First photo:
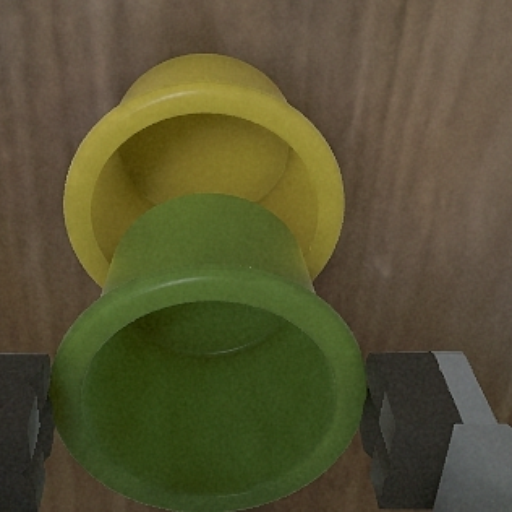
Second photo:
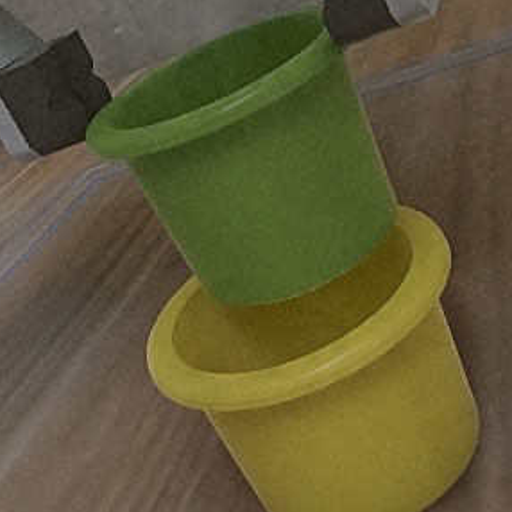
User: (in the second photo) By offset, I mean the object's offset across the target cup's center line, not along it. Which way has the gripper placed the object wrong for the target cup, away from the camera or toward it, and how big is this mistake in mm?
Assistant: Away from the camera, 12.1 mm.
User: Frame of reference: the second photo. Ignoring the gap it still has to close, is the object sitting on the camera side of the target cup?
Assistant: No
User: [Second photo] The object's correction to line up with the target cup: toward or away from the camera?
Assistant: Toward
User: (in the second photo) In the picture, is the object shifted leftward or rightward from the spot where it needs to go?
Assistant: It's shifted rightward.
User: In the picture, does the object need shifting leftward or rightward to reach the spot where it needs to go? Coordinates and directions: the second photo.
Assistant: It needs shifting leftward.
